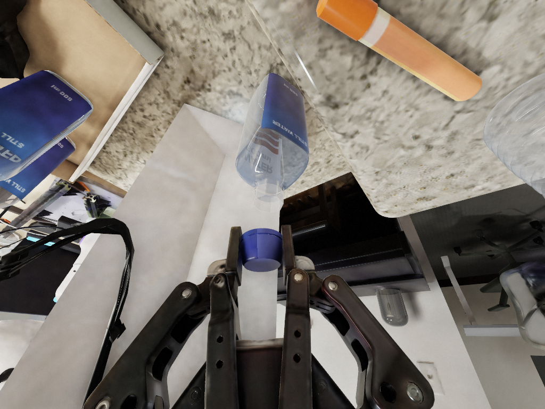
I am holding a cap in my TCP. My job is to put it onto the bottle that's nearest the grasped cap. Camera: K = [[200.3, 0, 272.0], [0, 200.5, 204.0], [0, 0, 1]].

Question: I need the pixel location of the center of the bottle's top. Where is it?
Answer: (267, 204)

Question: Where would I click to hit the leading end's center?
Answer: (261, 237)

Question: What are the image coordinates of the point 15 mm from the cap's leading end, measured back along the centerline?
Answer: (262, 256)

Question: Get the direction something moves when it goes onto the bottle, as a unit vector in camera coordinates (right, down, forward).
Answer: [0.07, -0.80, 0.60]

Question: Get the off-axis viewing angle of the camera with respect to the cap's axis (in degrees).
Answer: 62

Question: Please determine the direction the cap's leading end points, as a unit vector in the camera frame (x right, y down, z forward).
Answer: [-0.05, -0.79, 0.61]

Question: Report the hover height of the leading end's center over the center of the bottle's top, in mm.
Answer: 28.9

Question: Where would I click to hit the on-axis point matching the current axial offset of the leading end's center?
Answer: (264, 235)

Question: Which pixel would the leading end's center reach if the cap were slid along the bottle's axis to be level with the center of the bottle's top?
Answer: (265, 207)

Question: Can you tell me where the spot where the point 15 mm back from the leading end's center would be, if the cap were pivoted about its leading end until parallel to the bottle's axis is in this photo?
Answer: (259, 256)

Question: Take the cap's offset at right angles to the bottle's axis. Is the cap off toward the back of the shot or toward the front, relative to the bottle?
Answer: Toward the back

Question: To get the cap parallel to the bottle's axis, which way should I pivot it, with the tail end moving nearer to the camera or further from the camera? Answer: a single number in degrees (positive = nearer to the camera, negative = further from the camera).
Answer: -1

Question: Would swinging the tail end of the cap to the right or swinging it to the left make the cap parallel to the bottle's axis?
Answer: Left

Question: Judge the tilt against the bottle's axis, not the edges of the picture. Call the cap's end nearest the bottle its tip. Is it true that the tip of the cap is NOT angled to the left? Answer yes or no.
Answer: no

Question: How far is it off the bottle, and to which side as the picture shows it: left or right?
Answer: 1.9 mm to the left

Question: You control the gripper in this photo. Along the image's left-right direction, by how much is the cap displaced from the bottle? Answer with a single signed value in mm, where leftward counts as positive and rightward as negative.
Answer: +1.9 mm
